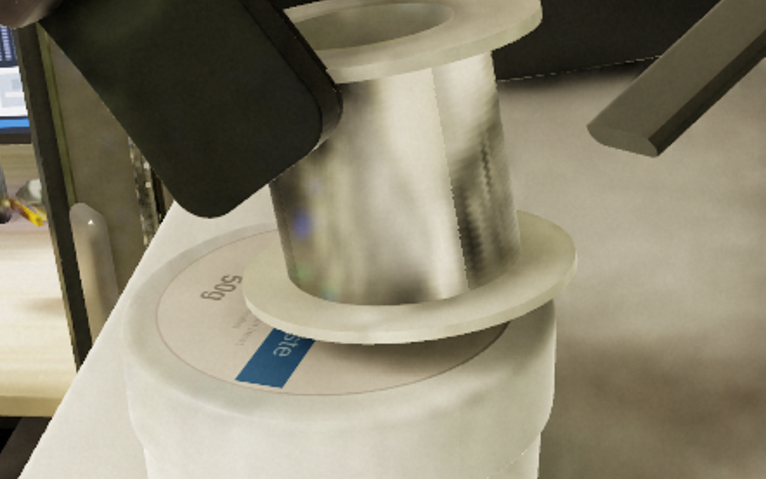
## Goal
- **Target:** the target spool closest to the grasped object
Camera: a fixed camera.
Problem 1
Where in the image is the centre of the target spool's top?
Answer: (329, 297)
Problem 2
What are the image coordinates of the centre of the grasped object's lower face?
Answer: (404, 271)
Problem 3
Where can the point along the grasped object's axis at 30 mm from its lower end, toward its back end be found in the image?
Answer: (371, 44)
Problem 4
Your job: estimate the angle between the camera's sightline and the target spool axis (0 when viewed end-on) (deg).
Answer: 62°
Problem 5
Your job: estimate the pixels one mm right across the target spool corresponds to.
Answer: 7.6
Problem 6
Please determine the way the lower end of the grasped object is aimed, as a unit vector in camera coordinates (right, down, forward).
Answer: [0.20, 0.93, 0.32]
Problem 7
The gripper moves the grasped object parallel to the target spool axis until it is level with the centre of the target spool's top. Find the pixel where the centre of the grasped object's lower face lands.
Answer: (405, 298)
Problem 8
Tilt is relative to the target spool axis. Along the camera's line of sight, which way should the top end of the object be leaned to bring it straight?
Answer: Toward the camera
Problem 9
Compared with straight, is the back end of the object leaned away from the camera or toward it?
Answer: Away from the camera
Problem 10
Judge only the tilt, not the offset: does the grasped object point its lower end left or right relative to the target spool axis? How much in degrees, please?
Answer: Right, 4°
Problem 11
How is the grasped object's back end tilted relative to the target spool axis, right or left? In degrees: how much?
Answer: Left, 4°
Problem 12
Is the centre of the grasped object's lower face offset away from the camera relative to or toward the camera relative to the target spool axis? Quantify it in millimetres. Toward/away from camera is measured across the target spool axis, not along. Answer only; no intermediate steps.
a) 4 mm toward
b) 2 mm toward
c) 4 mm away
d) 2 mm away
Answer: b
